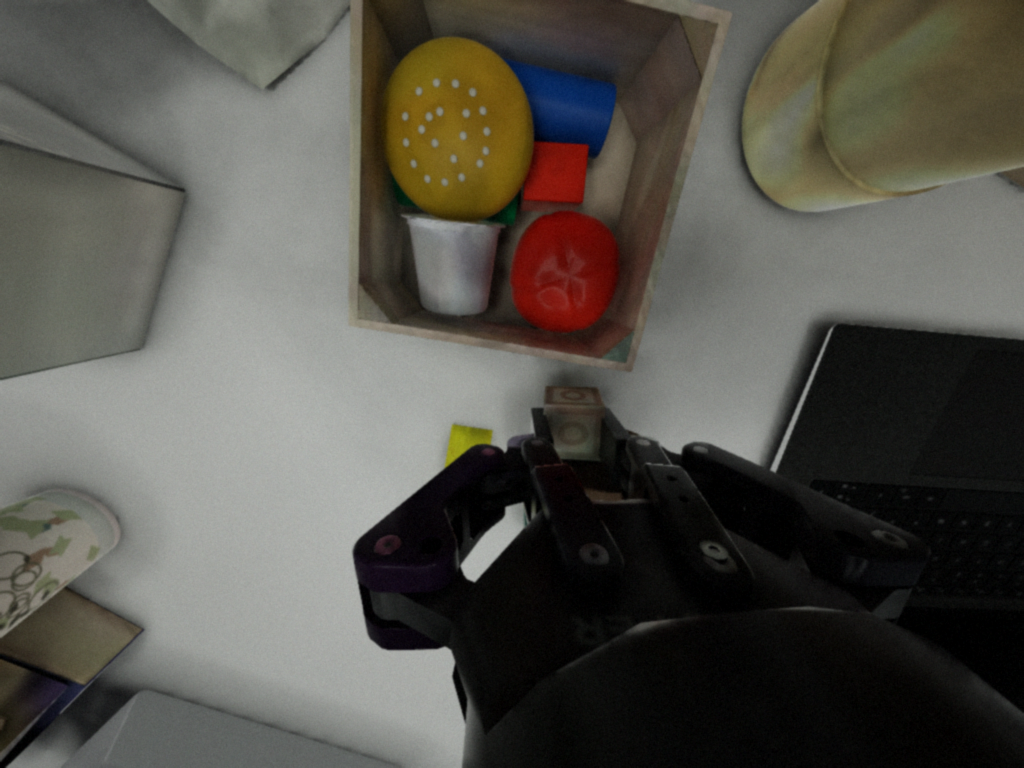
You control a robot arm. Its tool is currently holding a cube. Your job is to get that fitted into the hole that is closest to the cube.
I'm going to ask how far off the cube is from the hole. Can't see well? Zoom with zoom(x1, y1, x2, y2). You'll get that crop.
zoom(450, 310, 680, 540)
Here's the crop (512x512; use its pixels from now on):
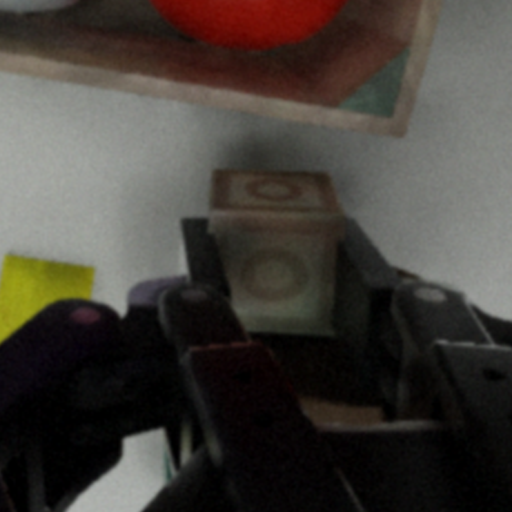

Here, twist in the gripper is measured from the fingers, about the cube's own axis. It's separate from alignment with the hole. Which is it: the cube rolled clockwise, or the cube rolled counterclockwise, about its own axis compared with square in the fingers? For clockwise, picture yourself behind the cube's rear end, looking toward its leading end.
clockwise

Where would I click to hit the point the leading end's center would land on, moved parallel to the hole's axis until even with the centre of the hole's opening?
(266, 310)

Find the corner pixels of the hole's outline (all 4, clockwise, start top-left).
(256, 283), (371, 283), (412, 347), (276, 347)

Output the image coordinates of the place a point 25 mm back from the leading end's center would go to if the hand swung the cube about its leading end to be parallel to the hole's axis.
(273, 206)

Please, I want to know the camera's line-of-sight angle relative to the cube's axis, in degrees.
61°

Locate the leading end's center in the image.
(267, 302)

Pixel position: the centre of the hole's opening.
(327, 312)

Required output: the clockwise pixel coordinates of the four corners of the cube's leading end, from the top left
(209, 271), (321, 277), (336, 338), (205, 330)

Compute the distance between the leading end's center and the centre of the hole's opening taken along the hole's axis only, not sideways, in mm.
2.4 mm

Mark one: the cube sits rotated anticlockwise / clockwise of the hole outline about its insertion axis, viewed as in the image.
clockwise

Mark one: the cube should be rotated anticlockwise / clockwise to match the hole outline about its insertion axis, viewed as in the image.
anticlockwise

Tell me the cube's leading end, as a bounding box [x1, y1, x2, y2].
[205, 271, 336, 338]

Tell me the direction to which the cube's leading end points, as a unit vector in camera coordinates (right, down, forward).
[0.01, 0.95, 0.32]
